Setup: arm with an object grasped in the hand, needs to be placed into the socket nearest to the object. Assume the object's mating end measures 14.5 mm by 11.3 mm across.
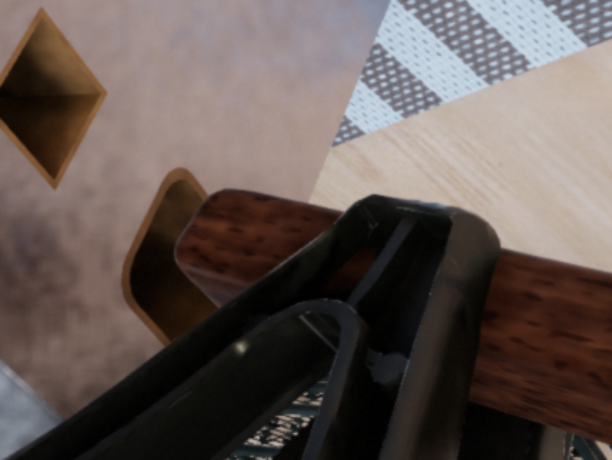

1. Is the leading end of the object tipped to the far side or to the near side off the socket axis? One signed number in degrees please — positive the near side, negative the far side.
-15
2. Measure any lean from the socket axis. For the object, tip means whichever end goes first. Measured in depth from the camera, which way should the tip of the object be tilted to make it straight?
Toward the camera
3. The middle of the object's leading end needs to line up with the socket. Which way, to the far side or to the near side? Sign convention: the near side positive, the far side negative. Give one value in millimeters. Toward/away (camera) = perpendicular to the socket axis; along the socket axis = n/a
-8.1
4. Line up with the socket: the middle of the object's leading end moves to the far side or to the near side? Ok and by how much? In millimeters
far side, 8.1 mm
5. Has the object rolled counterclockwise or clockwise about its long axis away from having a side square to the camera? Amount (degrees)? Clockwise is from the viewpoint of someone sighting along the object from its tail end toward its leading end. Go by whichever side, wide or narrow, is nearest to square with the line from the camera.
clockwise, 24°
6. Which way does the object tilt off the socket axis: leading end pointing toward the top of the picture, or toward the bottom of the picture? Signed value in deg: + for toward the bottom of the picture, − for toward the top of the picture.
-8
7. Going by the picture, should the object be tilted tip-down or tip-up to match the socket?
tip-down
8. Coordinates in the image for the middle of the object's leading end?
[222, 254]
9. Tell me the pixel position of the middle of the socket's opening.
[190, 273]
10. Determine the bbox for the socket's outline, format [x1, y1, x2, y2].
[120, 166, 250, 376]
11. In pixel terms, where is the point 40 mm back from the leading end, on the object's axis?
[520, 336]
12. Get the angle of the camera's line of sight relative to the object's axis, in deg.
41°
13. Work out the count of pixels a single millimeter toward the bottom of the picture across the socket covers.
8.3
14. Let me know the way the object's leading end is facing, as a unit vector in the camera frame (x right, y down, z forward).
[-0.61, -0.13, 0.78]
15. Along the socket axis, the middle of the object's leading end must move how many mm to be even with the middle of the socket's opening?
10.1 mm
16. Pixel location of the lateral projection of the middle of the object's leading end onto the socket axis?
[260, 279]
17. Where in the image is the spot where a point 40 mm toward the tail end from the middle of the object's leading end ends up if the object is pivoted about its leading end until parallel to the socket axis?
[584, 277]
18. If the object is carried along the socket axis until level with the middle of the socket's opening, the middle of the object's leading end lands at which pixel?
[150, 249]
